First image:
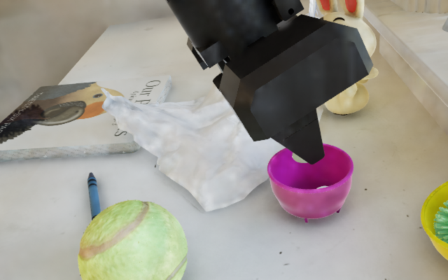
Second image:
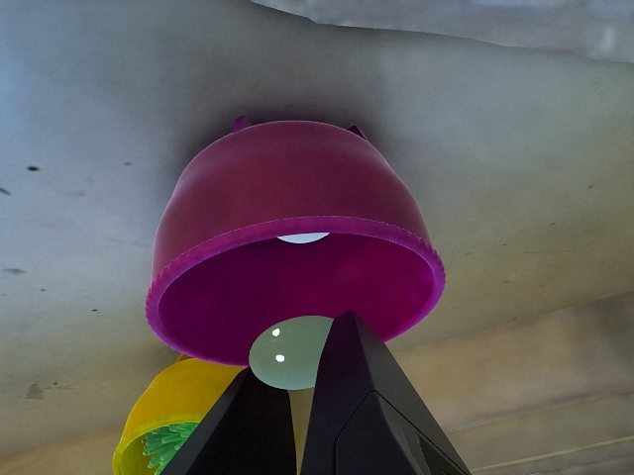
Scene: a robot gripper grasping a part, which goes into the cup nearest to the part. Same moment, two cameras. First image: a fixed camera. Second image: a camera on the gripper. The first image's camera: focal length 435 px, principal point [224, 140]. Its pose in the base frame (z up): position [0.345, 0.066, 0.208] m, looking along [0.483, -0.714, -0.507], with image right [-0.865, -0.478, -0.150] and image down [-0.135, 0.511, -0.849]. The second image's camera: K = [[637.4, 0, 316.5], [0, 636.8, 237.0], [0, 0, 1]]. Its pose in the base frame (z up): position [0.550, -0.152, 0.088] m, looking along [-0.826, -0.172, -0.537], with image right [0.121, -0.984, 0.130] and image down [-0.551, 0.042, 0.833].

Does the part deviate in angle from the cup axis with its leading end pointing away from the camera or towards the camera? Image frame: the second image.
away
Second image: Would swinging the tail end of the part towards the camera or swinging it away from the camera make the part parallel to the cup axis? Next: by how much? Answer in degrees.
away, 8 degrees
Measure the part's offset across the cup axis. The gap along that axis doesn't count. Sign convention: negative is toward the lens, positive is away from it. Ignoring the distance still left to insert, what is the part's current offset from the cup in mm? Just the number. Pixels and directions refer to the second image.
-0.7
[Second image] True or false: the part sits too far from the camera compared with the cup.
False
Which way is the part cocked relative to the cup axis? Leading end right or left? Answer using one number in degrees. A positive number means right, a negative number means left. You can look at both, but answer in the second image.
-4
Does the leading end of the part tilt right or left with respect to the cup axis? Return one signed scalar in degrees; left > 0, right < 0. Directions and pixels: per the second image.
+4
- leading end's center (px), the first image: [307, 157]
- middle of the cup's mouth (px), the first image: [309, 164]
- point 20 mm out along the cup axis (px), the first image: [307, 140]
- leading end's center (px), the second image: [299, 339]
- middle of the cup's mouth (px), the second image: [299, 310]
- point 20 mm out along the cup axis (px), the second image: [312, 409]
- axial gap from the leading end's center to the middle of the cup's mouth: 6.5 mm
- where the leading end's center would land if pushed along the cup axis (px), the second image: [295, 309]
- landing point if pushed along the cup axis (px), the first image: [308, 165]
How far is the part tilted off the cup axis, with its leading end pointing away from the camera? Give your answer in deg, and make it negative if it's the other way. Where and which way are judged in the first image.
-6
